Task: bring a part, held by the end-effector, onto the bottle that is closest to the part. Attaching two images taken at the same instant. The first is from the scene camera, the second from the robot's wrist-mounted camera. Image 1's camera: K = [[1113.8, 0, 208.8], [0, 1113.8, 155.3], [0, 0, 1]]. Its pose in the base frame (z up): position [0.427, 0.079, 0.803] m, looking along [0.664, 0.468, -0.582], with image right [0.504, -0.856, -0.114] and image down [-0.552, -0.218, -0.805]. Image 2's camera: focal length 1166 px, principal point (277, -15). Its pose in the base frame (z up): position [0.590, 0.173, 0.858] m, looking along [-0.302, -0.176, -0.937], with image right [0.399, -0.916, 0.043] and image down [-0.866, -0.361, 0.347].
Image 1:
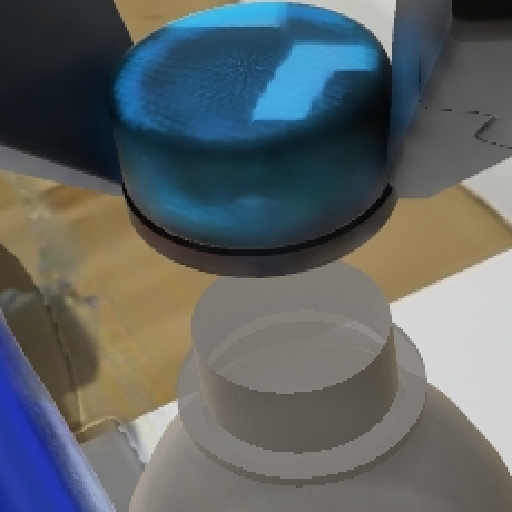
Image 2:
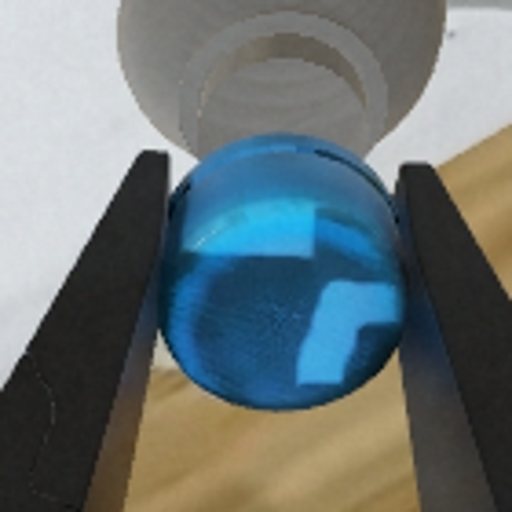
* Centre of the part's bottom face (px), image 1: (261, 184)
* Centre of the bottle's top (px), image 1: (290, 317)
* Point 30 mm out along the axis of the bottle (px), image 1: (271, 130)
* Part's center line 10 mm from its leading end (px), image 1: (253, 113)
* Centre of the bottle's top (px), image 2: (282, 136)
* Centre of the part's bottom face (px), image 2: (280, 239)
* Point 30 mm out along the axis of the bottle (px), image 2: (293, 246)
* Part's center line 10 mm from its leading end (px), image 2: (283, 284)
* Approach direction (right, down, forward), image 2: [-0.04, -0.35, 0.94]
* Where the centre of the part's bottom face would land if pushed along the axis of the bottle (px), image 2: (273, 152)
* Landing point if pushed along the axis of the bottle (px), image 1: (277, 332)

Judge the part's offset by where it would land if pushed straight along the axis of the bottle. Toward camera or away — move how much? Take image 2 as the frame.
2.5 mm toward the camera.

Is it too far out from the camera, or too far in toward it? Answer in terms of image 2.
Too far out from the camera, 2.5 mm.

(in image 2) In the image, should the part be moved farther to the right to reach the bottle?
Yes

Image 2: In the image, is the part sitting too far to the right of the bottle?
No

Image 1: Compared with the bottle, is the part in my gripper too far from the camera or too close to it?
It's too close to the camera.

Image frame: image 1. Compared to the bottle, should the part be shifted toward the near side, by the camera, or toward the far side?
Toward the far side, 2.4 mm.
